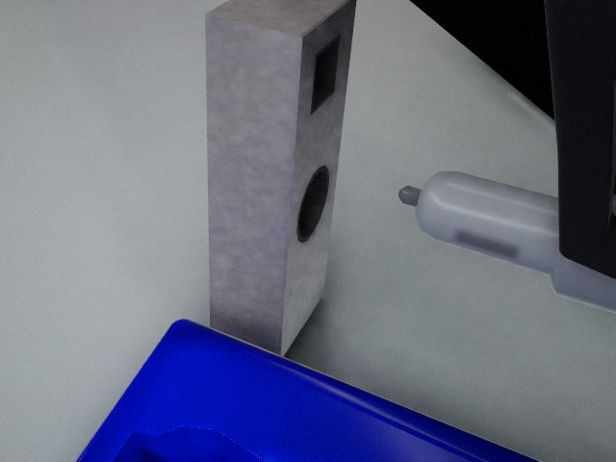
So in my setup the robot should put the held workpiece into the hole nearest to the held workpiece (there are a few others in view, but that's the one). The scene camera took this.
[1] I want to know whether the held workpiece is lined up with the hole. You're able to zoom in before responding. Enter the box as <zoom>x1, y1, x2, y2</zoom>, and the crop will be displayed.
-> <zoom>200, 0, 580, 380</zoom>
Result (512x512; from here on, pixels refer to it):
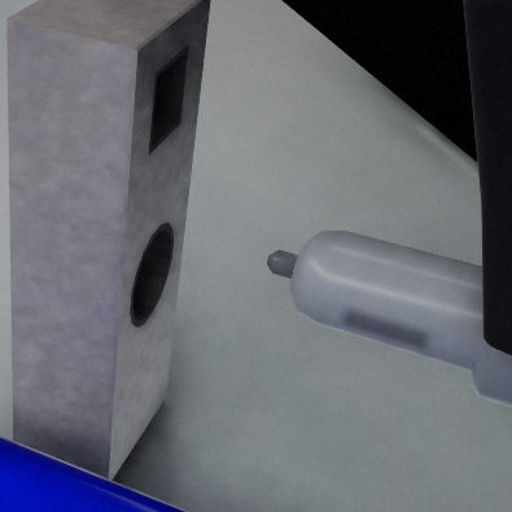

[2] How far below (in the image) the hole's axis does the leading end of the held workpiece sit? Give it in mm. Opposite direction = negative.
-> -9.5

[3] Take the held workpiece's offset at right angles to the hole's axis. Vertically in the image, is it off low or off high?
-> High

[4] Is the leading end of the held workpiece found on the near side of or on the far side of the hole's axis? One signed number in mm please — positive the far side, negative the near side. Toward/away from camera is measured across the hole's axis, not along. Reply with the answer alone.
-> -2.5

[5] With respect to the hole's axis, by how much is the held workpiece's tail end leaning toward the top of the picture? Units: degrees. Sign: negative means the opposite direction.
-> 0

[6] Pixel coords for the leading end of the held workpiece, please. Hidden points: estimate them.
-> [268, 259]

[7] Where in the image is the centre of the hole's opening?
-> [152, 275]

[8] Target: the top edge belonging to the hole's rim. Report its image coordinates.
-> [166, 229]

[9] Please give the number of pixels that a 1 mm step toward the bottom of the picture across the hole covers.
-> 4.9

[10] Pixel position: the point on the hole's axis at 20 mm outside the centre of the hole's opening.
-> [245, 303]

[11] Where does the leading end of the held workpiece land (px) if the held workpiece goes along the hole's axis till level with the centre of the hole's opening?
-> [162, 228]
